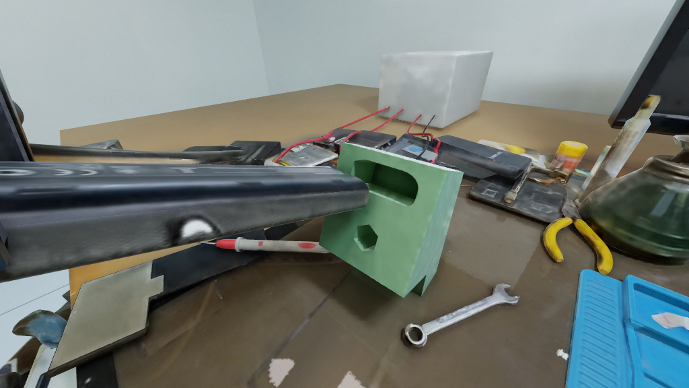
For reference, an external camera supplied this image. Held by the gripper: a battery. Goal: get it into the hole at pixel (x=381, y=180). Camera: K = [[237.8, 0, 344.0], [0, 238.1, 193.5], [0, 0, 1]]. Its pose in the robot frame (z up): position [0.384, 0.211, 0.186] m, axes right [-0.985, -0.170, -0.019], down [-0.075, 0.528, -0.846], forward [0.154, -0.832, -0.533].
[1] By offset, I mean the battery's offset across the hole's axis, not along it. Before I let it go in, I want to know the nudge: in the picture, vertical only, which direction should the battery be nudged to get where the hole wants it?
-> Up
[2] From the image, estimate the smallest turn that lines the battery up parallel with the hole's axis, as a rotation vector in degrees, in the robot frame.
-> [1, -2, 3]
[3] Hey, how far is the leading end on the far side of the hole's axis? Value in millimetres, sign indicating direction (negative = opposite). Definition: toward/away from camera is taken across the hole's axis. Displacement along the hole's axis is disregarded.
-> 27.7
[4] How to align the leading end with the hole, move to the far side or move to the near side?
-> near side
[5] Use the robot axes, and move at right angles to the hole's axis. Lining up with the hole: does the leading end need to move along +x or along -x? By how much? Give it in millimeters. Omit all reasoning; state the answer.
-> -x, 24.2 mm
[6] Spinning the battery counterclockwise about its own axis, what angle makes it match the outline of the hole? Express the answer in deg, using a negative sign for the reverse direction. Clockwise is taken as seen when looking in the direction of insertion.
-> -0.1
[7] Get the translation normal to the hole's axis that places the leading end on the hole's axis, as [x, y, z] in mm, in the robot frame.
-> [-24.2, 8.9, 10.2]
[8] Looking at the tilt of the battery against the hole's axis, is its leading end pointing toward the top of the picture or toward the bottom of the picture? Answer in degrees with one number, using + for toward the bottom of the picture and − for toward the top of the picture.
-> -1.3
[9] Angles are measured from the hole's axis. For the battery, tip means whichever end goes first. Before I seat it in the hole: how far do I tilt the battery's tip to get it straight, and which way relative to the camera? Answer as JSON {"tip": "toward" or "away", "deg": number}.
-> {"tip": "away", "deg": 3.6}
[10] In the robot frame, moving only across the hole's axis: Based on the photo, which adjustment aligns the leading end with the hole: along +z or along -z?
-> +z
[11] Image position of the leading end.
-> (342, 185)
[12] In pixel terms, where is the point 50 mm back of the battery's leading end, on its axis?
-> (279, 189)
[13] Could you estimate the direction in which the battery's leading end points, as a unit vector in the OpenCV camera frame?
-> [0.64, -0.08, 0.76]
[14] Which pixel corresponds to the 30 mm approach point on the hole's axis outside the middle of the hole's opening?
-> (354, 181)
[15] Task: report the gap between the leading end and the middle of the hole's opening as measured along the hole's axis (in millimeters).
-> 3.6 mm
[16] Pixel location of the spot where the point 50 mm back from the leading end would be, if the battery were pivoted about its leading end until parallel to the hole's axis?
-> (282, 187)
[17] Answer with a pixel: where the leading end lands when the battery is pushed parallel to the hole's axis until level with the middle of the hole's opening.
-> (345, 185)
